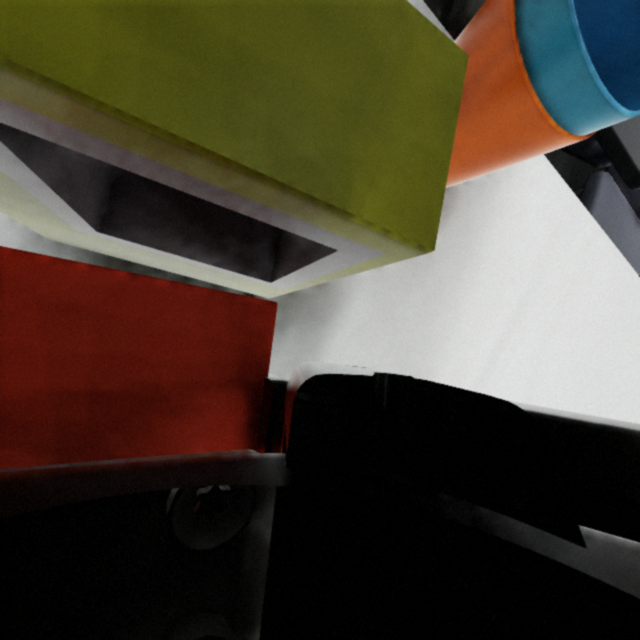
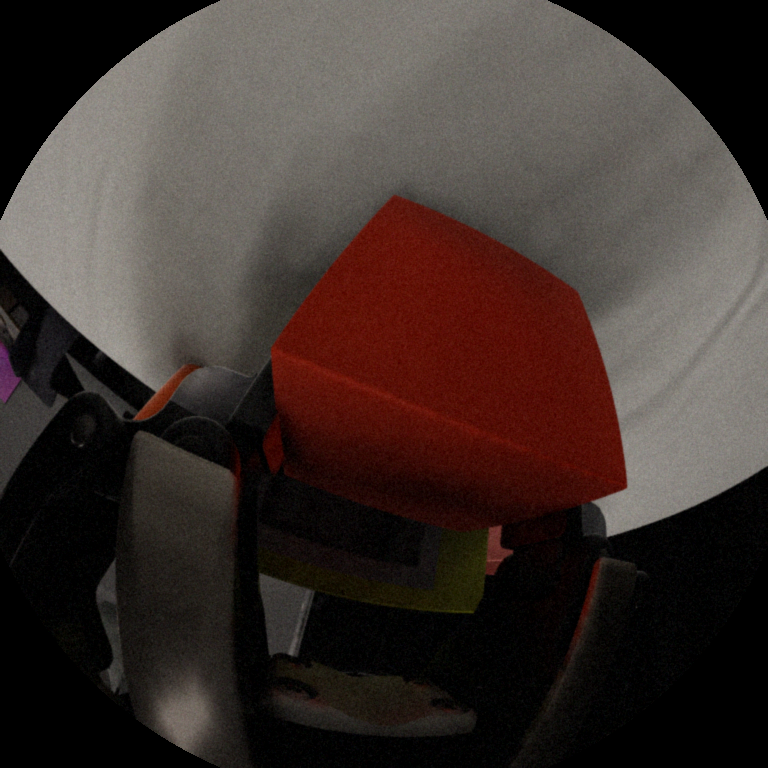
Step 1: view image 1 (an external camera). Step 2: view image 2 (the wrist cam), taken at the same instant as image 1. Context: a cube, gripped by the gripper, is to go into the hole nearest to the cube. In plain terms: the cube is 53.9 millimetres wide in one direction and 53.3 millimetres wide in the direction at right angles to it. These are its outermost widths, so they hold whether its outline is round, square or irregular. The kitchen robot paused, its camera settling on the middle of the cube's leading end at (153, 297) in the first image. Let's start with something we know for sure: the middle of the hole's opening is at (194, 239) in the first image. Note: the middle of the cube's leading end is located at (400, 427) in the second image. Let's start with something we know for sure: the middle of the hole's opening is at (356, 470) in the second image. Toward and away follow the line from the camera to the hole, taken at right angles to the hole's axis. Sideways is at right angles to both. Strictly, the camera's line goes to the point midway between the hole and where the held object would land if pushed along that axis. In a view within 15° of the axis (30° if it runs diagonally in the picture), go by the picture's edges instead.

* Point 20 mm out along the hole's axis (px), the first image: (174, 316)
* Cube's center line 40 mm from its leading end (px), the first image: (123, 449)
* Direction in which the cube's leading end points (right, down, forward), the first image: [0.11, -0.98, 0.15]
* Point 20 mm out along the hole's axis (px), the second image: (377, 447)
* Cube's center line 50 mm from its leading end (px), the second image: (492, 315)
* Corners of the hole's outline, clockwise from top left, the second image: (307, 378), (436, 430), (418, 568), (247, 517)
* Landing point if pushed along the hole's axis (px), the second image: (382, 447)
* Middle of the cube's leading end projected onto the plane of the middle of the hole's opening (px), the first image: (168, 242)

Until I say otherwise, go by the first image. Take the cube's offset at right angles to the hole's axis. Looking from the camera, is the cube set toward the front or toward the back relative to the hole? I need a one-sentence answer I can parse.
It is set toward the back.

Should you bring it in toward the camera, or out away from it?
In toward the camera

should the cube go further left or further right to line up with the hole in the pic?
further right

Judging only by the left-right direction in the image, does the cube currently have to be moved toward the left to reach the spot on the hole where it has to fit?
No

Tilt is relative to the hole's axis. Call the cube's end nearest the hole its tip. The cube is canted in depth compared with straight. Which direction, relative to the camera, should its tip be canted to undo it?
Toward the camera

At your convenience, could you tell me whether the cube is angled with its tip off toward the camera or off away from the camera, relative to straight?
Away

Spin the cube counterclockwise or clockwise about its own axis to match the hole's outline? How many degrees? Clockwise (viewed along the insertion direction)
Counterclockwise, 2°

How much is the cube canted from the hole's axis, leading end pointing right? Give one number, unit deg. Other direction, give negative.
-3

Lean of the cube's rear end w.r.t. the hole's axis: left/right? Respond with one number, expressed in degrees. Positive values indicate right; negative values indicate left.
3
